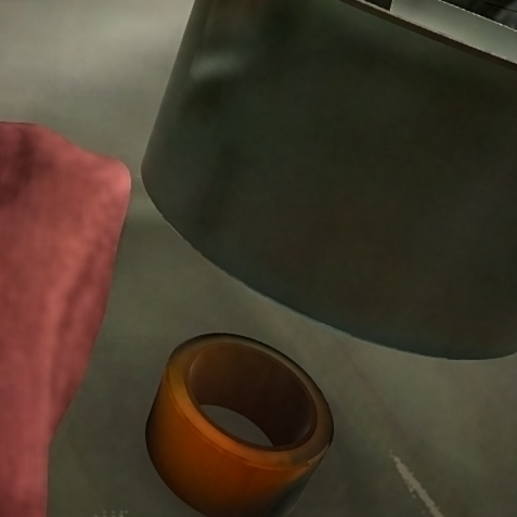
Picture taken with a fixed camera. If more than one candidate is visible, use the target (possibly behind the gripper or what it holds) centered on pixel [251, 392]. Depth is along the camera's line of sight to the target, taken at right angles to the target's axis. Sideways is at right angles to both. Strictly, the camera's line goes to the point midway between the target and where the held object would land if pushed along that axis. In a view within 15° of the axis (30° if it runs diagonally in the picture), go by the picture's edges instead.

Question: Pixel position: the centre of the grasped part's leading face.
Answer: (336, 227)
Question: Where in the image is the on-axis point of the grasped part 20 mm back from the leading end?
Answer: (379, 142)
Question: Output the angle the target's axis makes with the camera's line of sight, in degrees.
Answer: 50.0
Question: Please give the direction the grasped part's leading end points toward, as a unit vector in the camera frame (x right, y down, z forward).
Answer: [-0.31, 0.82, 0.47]
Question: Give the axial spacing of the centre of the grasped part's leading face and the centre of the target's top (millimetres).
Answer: 54.0
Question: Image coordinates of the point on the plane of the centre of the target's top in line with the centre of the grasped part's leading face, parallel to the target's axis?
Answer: (254, 405)
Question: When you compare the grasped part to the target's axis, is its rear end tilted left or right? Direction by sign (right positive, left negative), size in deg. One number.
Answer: +1.7
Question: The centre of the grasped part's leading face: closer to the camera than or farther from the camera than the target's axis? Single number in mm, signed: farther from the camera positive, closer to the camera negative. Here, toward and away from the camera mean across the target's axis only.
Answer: -4.0
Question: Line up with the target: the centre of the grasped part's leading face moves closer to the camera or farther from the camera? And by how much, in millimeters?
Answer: 4.0 mm farther
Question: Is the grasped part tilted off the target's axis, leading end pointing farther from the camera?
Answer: no
